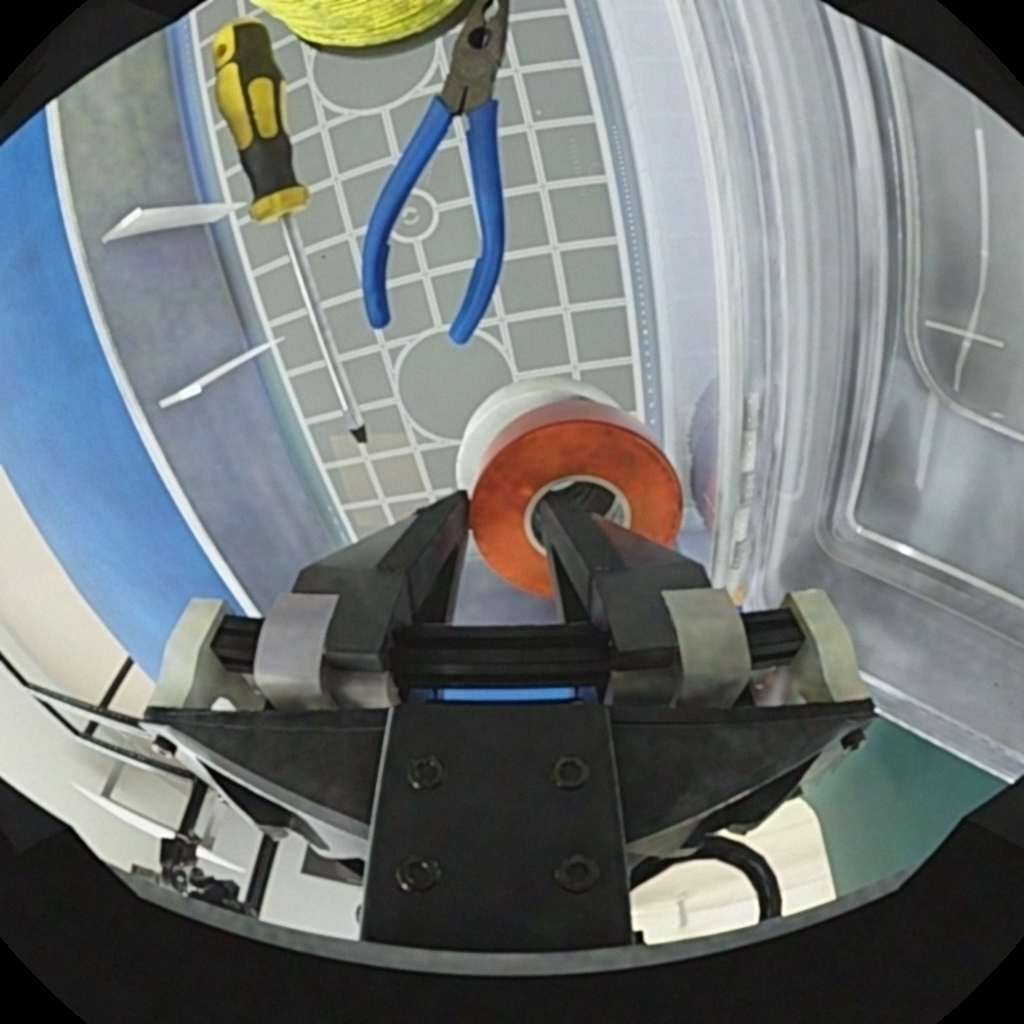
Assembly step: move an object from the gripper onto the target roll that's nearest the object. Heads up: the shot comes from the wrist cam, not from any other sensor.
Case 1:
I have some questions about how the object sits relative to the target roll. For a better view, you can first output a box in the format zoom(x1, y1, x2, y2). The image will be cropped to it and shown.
zoom(370, 280, 770, 680)
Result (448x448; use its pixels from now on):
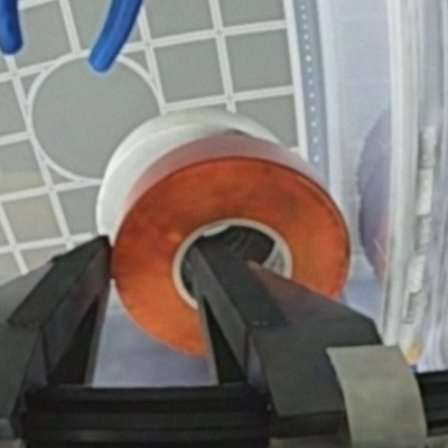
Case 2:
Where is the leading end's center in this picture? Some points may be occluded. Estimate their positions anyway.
(228, 238)
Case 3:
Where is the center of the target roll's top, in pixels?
(201, 223)
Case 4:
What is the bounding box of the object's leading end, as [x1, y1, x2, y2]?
[117, 133, 336, 323]
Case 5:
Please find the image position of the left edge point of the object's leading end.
(118, 248)
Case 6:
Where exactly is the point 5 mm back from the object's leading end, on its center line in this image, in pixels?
(229, 246)
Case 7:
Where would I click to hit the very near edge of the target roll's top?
(191, 122)
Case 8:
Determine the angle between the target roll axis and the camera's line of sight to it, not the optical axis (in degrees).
31 deg
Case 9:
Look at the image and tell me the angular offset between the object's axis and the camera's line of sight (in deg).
32 deg
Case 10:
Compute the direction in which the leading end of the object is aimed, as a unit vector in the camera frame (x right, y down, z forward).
[0.04, -0.56, 0.83]
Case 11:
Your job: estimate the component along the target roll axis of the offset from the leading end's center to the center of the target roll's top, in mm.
11 mm
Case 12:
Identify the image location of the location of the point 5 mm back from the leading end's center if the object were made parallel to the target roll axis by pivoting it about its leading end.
(229, 247)
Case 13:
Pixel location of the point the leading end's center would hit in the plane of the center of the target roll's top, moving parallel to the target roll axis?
(226, 221)
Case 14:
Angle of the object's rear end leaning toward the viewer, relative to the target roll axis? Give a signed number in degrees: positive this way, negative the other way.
1
